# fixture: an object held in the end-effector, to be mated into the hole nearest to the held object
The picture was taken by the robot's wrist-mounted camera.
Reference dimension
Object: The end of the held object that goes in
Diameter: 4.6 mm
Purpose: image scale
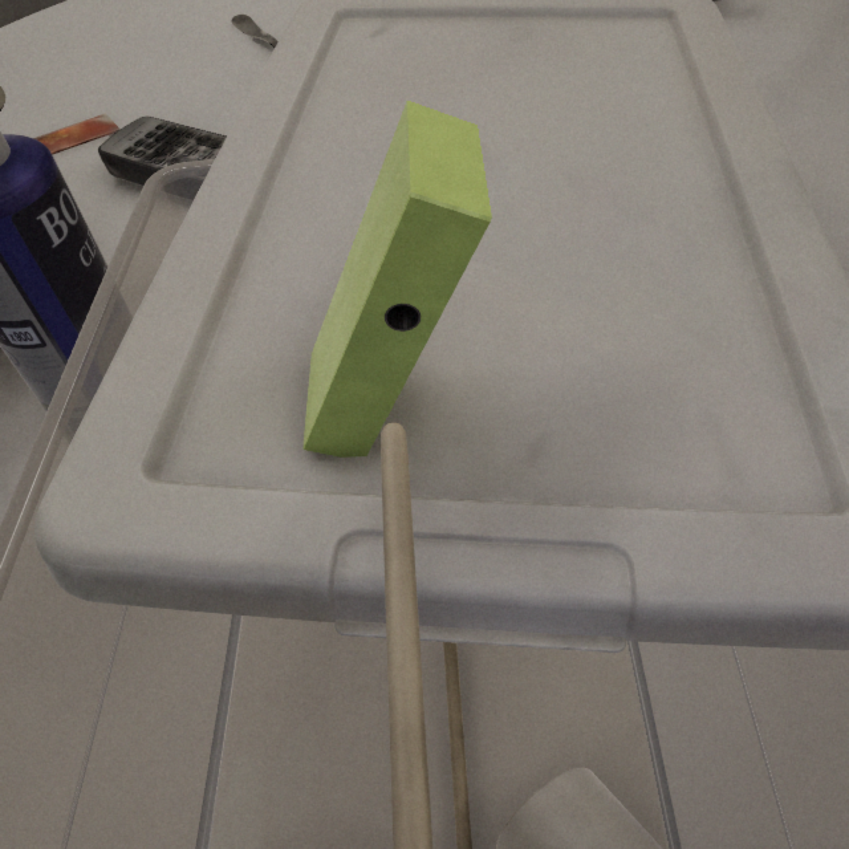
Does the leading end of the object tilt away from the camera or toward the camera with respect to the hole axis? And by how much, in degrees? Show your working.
If it were straight, the object would be seen about 50° from end-on
It's seen about 53° from end-on
Its tail end leans 53 - 50 = 3° away from the camera, so its leading end points toward the camera
Final answer: 3° toward

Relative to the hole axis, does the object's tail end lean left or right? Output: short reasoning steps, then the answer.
Leading end at [393, 428]
50 mm back along its center line: [407, 733]
If it were straight, that would be at [395, 727]
The difference has a component of 11.4 px right
At about 7.73 px/mm, that's 11.4 / 7.73 = 1.5 mm
Its tail end leans asin(1.5 / 50) = 2° that way, so its leading end points left
Final answer: Right

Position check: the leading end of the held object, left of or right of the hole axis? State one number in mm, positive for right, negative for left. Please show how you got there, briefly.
Leading end at [393, 428], hole at [402, 317]
Gap along the axis ≈ 28.2 mm
Pushed straight in, it lands at [392, 317]
Its miss has a component of 10.4 px left
Scale that way ≈ 5.13 px/mm
Offset = 10.4 / 5.13 = 2.0 mm
Final answer: -2.0

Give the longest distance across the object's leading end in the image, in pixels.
25

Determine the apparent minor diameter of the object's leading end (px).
15

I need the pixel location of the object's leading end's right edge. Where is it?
[405, 427]
